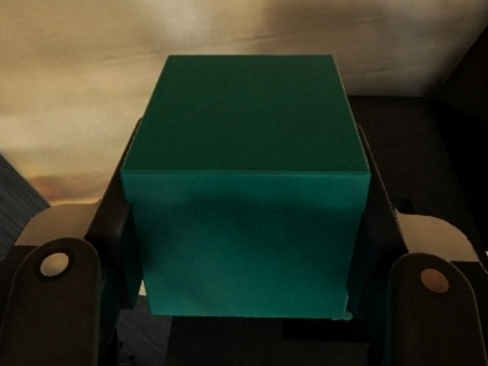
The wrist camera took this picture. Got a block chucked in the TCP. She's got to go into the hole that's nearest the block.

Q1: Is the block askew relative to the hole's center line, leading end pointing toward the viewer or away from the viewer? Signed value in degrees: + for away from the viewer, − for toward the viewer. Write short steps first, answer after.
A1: Leading end at (252, 238)
30 mm back along its center line: (250, 155)
If it were straight, that would be at (251, 175)
The difference has a component of 21.2 px away from the viewer
At about 3.65 px/mm, that's 21.2 / 3.65 = 5.8 mm
Its rear end leans asin(5.8 / 30) = 11° that way, so its leading end points toward the viewer
Final answer: -11
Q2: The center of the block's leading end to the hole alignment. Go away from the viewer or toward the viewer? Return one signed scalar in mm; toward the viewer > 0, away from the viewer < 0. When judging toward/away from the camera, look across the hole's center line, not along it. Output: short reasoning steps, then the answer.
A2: Leading end at (252, 238), hole at (355, 259)
Gap along the axis ≈ 23.2 mm
Pushed straight in, it lands at (252, 274)
Its miss has a component of 41.1 px toward the viewer
Scale that way ≈ 3.17 px/mm
Offset = 41.1 / 3.17 = 13.0 mm
Final answer: -13.0
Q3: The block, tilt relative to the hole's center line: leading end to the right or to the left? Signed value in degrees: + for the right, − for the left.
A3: 3
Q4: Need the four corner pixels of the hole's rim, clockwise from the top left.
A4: (280, 193), (412, 198), (454, 347), (281, 338)
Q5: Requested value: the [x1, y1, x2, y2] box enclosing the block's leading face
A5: [151, 179, 350, 322]
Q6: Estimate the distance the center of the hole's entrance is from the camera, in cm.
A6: 14.9 cm
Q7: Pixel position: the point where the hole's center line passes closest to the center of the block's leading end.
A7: (368, 223)
